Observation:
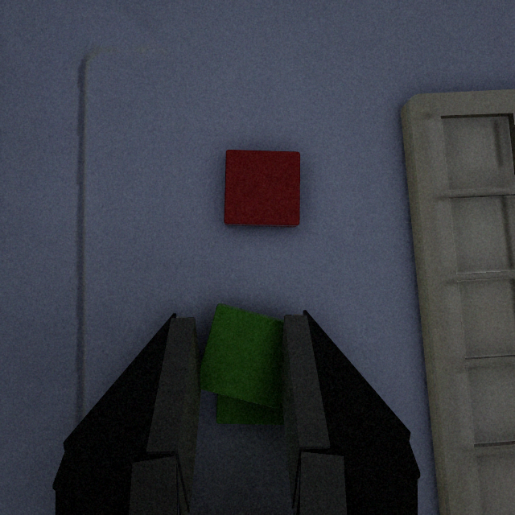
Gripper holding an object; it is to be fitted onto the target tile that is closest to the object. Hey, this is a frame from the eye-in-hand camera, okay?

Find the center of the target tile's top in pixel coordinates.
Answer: (256, 384)
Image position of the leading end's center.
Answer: (248, 354)
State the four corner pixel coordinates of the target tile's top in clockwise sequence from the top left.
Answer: (218, 344), (296, 346), (294, 425), (215, 424)
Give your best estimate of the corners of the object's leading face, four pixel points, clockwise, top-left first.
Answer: (217, 302), (303, 324), (278, 404), (195, 383)
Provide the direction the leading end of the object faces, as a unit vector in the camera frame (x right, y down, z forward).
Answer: [-0.02, -0.15, 0.99]
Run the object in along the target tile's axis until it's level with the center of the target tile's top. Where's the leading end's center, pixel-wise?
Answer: (247, 346)
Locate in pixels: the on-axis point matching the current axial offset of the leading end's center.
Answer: (258, 398)
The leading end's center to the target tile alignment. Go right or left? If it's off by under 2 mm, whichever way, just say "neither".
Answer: right
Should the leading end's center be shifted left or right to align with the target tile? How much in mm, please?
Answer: 3 mm right
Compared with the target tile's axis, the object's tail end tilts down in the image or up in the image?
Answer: down
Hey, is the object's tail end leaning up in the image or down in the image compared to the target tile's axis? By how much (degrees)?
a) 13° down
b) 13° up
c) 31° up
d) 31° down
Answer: a
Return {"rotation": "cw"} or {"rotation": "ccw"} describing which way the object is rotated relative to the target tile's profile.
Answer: {"rotation": "cw"}
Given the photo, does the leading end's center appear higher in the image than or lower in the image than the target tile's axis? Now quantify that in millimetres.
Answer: 13 mm higher
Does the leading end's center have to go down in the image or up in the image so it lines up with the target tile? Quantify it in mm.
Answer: 13 mm down
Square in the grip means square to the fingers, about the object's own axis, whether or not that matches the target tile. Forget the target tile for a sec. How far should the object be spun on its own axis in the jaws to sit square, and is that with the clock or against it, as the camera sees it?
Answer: 16 degrees against the clock
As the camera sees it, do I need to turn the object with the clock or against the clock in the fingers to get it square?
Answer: against
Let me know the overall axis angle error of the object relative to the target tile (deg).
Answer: 13
